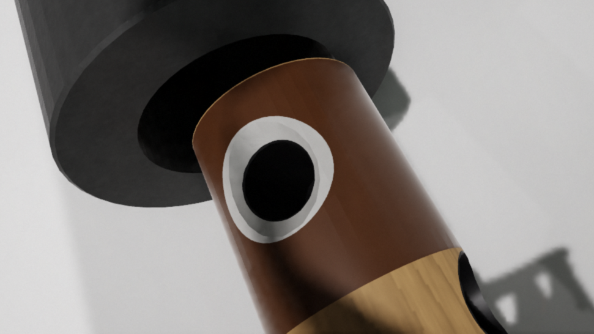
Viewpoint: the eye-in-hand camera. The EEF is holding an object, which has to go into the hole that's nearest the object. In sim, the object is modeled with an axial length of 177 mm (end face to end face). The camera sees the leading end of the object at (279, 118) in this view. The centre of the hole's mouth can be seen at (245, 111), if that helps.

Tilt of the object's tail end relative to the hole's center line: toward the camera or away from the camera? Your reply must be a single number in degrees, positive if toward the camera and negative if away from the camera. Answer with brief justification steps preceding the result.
If it were straight, the object would be seen about 60° from end-on
It's seen about 61° from end-on
Its tail end leans 61 - 60 = 1° away from the camera, so its leading end points toward the camera
Final answer: -1

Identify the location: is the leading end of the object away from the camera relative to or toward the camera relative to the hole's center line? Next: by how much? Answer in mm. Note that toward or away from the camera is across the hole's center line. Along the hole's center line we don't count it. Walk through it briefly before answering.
Leading end at (279, 118), hole at (245, 111)
Gap along the axis ≈ 3.0 mm
Pushed straight in, it lands at (272, 105)
Its miss has a component of 6.5 px away from the camera
Scale that way ≈ 3.14 px/mm
Offset = 6.5 / 3.14 = 2.1 mm
Final answer: Away, 2.1 mm

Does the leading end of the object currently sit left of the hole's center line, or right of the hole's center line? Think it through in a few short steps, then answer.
Leading end at (279, 118), hole at (245, 111)
Gap along the axis ≈ 3.0 mm
Pushed straight in, it lands at (272, 105)
Its miss has a component of 26.8 px right
Scale that way ≈ 5.9 px/mm
Offset = 26.8 / 5.9 = 4.5 mm
Final answer: Right

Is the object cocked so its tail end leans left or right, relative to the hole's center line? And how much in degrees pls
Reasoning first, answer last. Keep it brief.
Leading end at (279, 118)
30 mm back along its center line: (360, 282)
If it were straight, that would be at (364, 279)
The difference has a component of 4.7 px left
At about 7.02 px/mm, that's 4.7 / 7.02 = 0.7 mm
Its tail end leans asin(0.7 / 30) = 1° that way, so its leading end points right
Final answer: Left, 1°

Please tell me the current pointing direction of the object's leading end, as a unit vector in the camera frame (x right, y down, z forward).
[-0.43, -0.78, 0.45]
